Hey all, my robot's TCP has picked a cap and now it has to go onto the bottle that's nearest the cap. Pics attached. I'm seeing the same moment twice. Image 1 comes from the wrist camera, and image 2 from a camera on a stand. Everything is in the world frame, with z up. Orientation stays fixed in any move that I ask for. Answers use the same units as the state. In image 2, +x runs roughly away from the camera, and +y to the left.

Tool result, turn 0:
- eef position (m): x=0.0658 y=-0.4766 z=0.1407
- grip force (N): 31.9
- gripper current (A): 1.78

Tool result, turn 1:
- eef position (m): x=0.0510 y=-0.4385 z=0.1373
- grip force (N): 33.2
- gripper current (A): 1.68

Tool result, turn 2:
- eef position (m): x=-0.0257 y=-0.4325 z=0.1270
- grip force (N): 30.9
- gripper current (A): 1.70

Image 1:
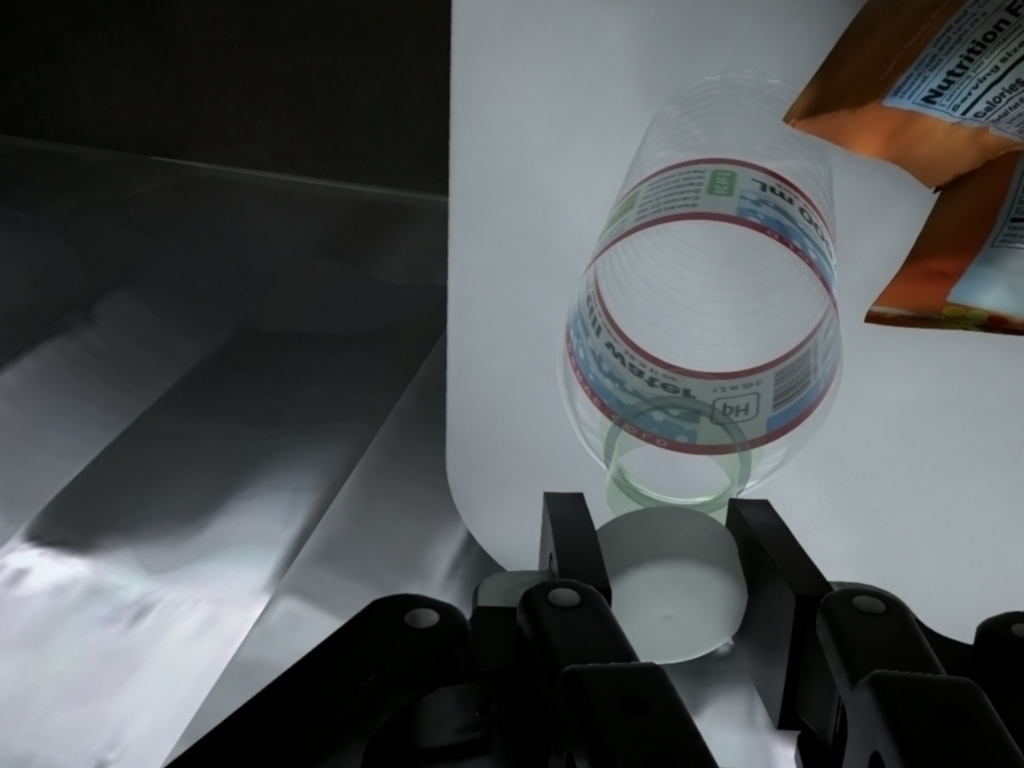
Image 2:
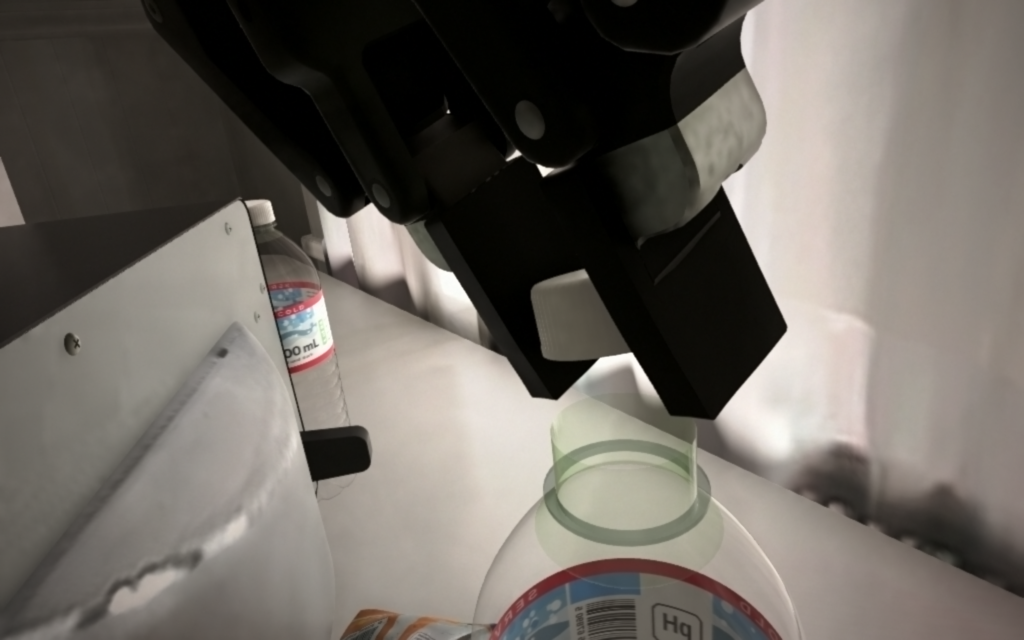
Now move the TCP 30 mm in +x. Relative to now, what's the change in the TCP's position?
x=0.0300 y=0.0000 z=0.0000
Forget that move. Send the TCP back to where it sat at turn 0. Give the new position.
x=0.0658 y=-0.4766 z=0.1407
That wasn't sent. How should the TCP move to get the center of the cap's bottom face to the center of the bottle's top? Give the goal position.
x=-0.0275 y=-0.4312 z=0.1004
